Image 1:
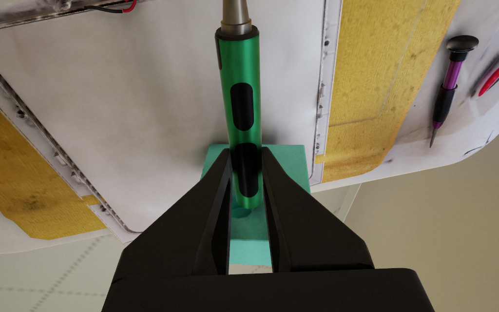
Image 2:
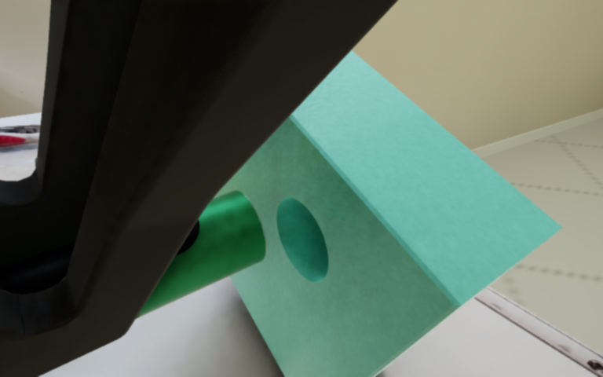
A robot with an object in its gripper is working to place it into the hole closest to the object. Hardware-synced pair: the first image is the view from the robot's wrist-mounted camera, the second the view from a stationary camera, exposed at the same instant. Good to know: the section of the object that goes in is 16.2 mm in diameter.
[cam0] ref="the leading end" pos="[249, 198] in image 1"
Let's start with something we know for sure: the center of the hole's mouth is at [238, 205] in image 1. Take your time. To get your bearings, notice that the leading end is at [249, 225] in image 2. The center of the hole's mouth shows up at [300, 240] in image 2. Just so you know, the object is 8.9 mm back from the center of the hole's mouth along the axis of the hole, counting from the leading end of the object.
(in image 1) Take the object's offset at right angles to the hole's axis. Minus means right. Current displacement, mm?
-7.0 mm

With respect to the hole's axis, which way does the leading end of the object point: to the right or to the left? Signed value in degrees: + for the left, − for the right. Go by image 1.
0

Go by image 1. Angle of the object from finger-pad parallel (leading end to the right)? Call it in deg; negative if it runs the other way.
0
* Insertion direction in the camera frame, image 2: [0.81, -0.29, 0.51]

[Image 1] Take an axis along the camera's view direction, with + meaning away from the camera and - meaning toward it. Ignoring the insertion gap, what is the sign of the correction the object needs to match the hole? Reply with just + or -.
+

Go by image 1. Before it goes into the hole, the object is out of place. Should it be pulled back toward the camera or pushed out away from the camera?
Pushed out
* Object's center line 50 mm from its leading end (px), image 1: [244, 132]
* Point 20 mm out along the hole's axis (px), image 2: [214, 278]
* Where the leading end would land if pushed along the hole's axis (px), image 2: [284, 211]
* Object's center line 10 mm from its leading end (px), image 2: [204, 242]
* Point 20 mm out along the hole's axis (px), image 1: [236, 184]
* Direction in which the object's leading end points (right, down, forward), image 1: [0.05, 0.73, 0.68]
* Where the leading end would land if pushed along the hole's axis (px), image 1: [250, 207]

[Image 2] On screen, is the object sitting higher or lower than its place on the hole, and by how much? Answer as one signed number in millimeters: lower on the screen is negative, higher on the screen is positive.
+7.2 mm
